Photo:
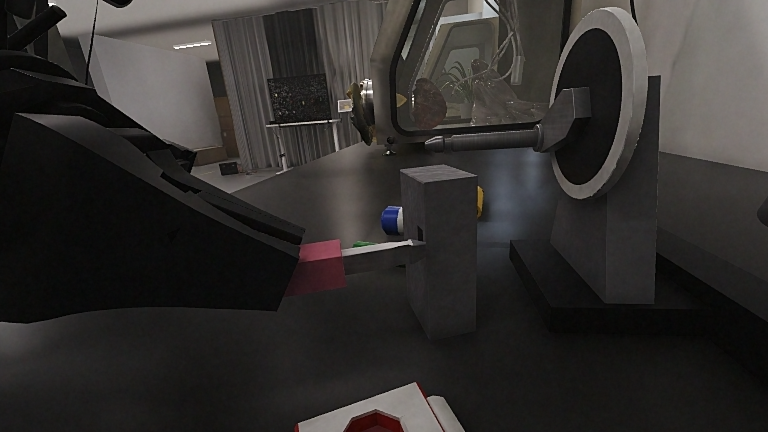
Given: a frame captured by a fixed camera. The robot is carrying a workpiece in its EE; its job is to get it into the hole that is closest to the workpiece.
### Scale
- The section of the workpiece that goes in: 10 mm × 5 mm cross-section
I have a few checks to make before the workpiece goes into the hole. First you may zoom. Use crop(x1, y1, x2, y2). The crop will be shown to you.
crop(320, 170, 470, 320)
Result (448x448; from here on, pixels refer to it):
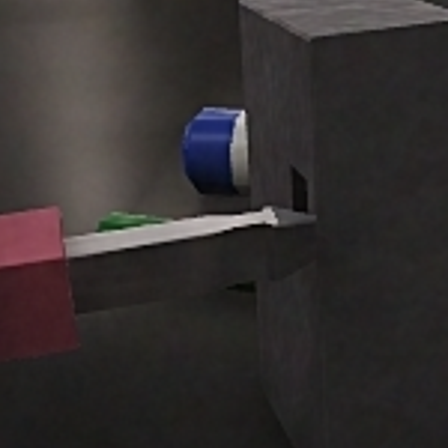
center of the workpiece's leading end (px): [316, 237]
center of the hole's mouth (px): [300, 210]

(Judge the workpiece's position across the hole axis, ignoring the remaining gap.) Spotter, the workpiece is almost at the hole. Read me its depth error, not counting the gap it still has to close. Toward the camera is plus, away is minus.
+7.3 mm

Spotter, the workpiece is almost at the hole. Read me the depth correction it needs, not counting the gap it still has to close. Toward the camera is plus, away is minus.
-7.3 mm
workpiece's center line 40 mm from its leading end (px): [34, 282]
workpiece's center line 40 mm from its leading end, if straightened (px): [34, 284]
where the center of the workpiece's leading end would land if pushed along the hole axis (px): [320, 236]
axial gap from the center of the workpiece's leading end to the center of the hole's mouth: 0.5 mm

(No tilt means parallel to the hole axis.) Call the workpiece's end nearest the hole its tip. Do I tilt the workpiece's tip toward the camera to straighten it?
No.

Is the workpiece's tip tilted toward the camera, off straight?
Yes.

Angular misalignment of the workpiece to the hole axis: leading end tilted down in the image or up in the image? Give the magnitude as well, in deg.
0 degrees
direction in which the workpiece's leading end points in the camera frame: [0.98, -0.14, 0.13]
